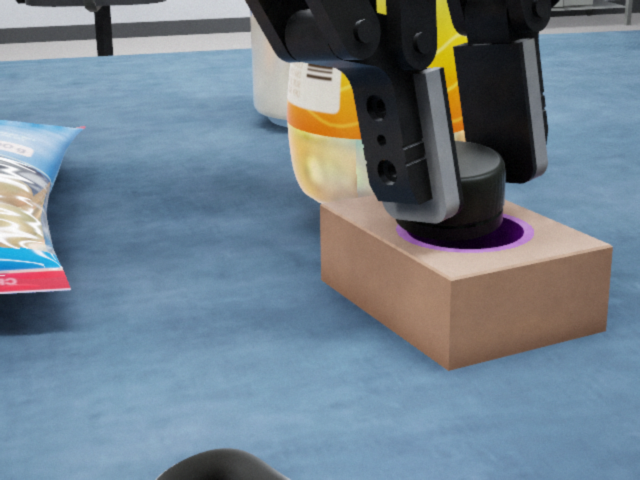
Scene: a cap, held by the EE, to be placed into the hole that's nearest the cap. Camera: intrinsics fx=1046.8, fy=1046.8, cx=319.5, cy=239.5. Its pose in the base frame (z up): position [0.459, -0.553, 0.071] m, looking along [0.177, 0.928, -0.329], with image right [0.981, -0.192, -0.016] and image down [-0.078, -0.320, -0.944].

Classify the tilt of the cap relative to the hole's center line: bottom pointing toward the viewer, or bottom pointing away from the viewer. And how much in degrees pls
7.9 deg away
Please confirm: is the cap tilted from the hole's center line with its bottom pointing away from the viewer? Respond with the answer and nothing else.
yes
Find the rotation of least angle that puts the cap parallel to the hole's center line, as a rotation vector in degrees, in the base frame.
[-7, 3, 0]
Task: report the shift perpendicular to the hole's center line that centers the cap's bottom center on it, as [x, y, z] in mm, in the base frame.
[3.0, -4.8, 0.0]
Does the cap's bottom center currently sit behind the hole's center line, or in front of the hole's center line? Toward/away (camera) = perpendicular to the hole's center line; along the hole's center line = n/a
behind
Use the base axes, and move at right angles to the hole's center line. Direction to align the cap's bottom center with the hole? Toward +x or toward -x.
+x
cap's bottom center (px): (448, 217)
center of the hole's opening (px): (464, 229)
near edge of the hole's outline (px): (464, 249)
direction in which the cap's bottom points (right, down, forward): [0.04, 0.89, 0.45]
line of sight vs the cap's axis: 64.1 deg
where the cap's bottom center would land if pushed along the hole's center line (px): (448, 224)
